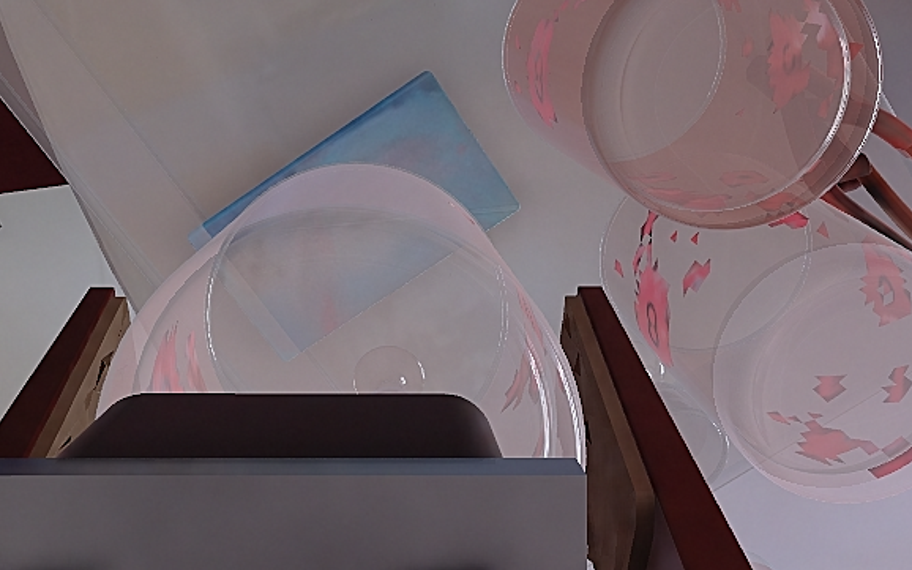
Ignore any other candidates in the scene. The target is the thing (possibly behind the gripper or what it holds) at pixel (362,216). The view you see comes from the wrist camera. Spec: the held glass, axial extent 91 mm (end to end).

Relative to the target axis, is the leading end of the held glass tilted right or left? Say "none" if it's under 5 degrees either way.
none

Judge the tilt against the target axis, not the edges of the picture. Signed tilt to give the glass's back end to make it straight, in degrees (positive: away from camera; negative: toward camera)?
+11°

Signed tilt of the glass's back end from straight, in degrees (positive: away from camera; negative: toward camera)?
-11°

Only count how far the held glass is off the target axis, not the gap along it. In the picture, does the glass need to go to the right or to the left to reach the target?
It needs to go to the right.
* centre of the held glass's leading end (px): [356, 314]
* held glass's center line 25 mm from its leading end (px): [353, 339]
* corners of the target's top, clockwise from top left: [200, 224], [429, 67], [524, 208], [300, 355]
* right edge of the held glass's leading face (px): [508, 318]
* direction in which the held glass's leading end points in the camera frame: [-0.01, -0.02, 1.00]
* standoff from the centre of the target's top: 78.1 mm
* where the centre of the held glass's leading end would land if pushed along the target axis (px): [359, 217]
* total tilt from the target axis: 11 degrees
